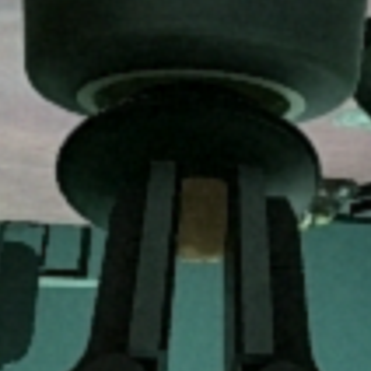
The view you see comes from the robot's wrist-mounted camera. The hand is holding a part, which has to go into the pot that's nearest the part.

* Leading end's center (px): (190, 136)
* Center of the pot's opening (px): (191, 106)
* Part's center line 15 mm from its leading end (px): (188, 192)
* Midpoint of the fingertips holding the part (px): (203, 217)
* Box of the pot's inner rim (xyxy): [92, 75, 289, 129]
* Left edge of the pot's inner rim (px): (91, 102)
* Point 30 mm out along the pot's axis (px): (186, 230)
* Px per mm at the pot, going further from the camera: 1.0
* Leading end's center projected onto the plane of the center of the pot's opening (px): (191, 99)
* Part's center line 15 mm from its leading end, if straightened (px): (187, 201)
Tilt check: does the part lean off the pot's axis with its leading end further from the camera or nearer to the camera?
Further
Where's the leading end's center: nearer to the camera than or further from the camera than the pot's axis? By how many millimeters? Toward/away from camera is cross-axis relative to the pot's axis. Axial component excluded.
Can't tell exactly from this view: somewhere between 11 mm nearer and 3 mm further. A closer look or another angle would help.
